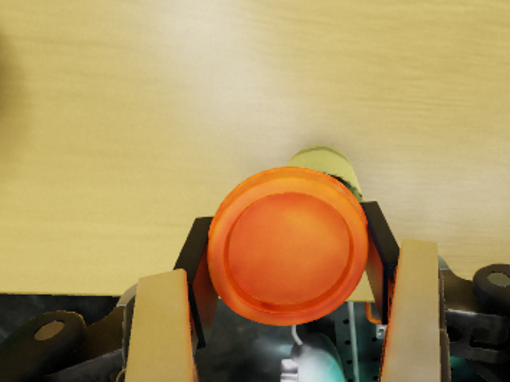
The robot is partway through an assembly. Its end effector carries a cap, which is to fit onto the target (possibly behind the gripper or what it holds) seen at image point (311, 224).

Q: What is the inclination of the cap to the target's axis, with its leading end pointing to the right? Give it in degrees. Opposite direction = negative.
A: -1.2
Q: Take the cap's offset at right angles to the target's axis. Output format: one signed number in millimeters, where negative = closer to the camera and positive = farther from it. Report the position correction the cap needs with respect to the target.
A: 6.1
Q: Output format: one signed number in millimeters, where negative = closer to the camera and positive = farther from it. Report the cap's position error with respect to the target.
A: -6.1
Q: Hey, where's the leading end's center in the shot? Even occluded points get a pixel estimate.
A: (289, 244)
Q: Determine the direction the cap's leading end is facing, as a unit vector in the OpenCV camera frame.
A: [-0.10, -0.26, 0.96]
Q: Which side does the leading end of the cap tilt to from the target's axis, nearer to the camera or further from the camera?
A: further
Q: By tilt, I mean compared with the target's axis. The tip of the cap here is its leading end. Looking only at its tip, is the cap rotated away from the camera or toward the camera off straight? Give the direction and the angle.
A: Away from the camera, 6.2°
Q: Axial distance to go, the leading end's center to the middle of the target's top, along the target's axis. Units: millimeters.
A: 23.9 mm
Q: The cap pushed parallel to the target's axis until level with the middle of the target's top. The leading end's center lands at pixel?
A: (292, 209)
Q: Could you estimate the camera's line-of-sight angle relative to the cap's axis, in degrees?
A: 26.7
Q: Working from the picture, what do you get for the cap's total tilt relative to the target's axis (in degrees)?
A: 6.3
